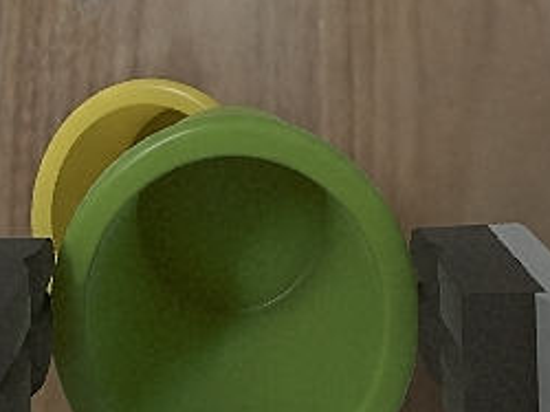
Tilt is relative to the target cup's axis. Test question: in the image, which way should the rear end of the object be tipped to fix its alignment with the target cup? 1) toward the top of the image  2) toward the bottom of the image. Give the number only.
1
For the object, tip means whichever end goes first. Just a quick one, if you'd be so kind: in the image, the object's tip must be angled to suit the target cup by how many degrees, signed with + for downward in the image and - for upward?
+9°
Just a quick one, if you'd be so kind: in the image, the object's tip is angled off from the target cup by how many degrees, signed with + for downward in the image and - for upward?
-9°
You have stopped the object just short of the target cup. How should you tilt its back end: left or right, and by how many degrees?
Left, 14°
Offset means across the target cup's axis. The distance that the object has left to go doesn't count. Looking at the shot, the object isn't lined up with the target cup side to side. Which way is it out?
Right
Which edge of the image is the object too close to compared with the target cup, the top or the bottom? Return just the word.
top
